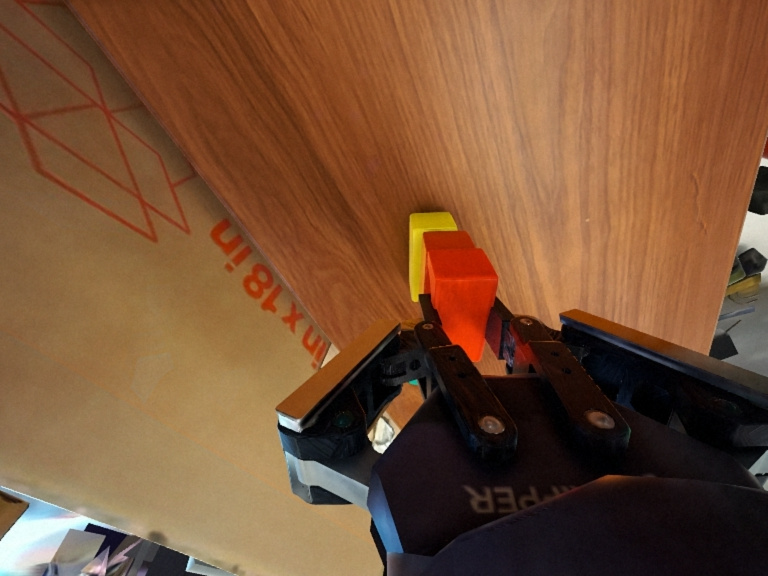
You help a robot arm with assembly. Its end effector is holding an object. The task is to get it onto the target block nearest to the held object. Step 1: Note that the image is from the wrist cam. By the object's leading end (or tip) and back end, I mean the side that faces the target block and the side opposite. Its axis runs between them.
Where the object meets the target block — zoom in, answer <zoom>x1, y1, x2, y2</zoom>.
<zoom>410, 190, 580, 360</zoom>
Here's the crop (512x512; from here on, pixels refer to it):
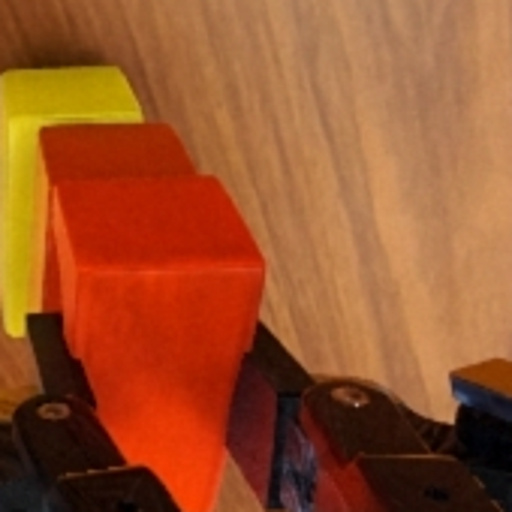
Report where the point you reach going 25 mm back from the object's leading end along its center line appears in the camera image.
(147, 393)
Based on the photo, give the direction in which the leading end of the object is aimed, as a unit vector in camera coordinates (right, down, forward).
[0.00, -0.59, 0.81]
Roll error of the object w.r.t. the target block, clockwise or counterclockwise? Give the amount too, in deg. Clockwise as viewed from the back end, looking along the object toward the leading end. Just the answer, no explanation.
counterclockwise, 1.2 deg
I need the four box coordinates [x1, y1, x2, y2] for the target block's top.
[33, 179, 205, 421]
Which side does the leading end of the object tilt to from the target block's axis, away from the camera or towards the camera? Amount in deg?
towards, 1.0 deg
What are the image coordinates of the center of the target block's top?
(111, 312)
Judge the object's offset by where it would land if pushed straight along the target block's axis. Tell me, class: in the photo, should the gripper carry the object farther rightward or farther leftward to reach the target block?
It should carry it farther leftward.
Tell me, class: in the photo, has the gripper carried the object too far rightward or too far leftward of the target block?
It has carried it too far rightward.
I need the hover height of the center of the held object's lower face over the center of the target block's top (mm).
3.6 mm
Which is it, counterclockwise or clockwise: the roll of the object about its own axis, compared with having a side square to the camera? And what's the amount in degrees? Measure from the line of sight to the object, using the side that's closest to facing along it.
clockwise, 17.3 deg
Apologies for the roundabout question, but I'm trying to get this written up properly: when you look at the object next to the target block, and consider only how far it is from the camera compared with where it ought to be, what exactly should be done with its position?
Move it farther from the camera
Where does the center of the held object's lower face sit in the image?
(121, 307)
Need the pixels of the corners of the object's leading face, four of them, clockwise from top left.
(53, 178), (218, 171), (178, 413), (44, 417)
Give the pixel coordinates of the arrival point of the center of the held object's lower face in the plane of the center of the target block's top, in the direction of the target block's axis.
(118, 297)
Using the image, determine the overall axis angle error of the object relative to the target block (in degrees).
1.0 deg
